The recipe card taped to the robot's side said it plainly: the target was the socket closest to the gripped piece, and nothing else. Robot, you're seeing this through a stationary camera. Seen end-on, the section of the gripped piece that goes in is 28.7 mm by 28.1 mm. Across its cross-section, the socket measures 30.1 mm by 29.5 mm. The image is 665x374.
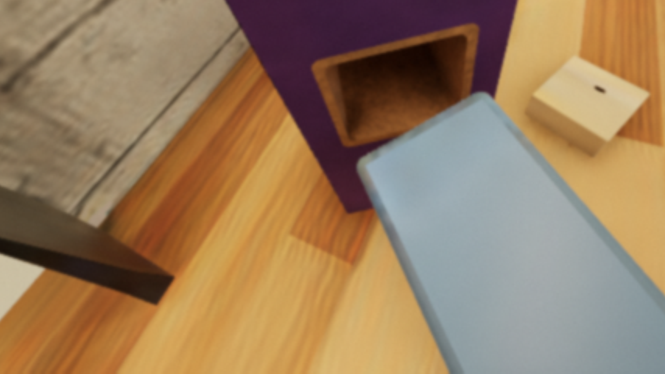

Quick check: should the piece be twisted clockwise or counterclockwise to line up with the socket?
clockwise

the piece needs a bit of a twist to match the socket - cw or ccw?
cw

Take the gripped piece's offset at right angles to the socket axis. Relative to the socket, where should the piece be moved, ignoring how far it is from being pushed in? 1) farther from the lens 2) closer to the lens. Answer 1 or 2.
2

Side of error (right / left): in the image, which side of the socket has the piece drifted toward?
Right

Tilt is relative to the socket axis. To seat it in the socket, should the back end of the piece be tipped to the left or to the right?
left

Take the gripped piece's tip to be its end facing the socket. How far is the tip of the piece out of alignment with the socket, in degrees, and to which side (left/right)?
13 degrees, left
